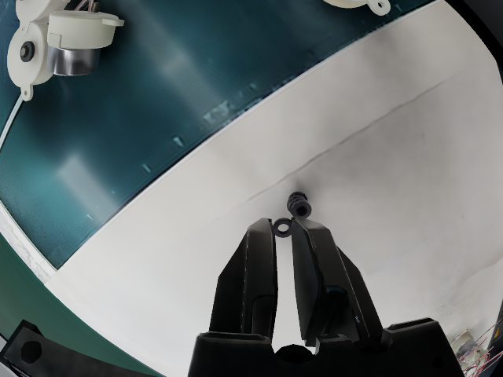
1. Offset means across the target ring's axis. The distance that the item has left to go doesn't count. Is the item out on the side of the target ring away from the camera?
Yes

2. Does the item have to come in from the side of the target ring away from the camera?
Yes

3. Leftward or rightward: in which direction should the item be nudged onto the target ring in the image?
Rightward
